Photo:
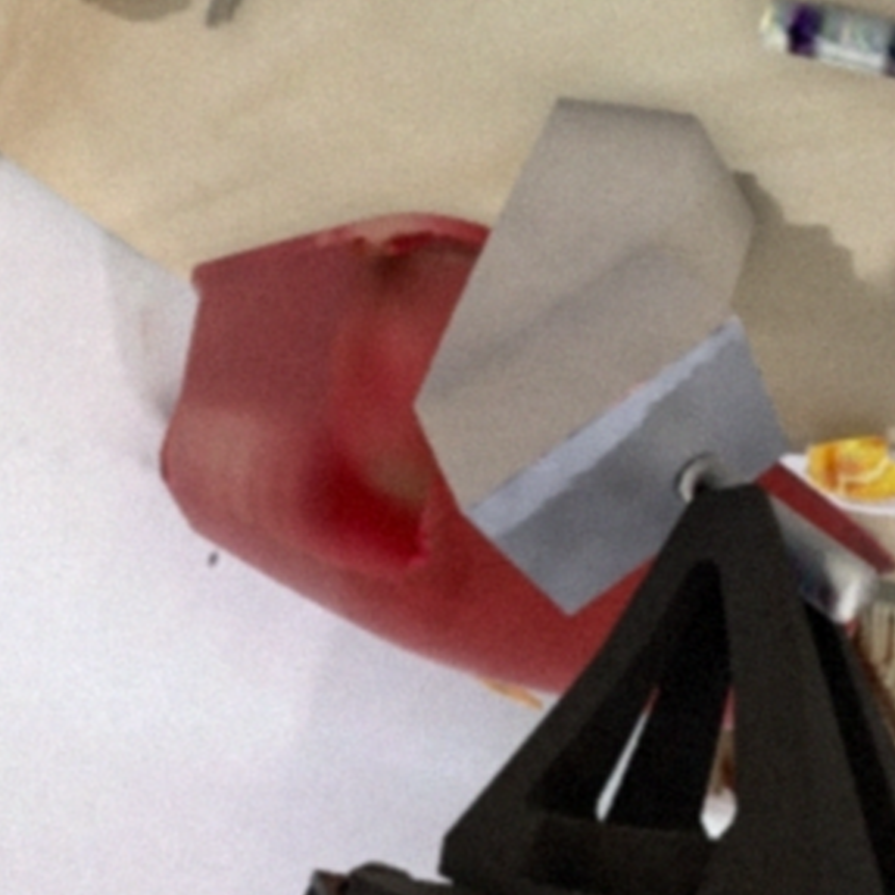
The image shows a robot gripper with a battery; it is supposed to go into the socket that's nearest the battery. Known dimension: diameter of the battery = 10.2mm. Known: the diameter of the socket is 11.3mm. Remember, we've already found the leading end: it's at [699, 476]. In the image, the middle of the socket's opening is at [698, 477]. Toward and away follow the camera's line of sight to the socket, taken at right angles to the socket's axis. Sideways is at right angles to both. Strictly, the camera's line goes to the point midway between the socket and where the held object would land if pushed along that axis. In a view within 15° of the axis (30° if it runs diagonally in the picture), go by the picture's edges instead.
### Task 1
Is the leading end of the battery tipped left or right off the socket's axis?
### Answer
left

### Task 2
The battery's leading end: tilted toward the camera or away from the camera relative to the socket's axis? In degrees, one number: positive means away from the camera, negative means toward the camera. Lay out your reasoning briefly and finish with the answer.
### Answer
If it were straight, the battery would be seen about 51° from end-on
It's seen about 45° from end-on
Its back end leans 51 - 45 = 6° toward the camera, so its leading end points away from the camera
Answer: 6
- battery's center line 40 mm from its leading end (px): [840, 584]
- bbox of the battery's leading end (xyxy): [676, 452, 720, 500]
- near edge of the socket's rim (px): [685, 463]
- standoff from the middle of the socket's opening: 0.4 mm
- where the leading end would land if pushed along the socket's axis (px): [698, 475]
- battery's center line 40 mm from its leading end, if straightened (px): [825, 617]
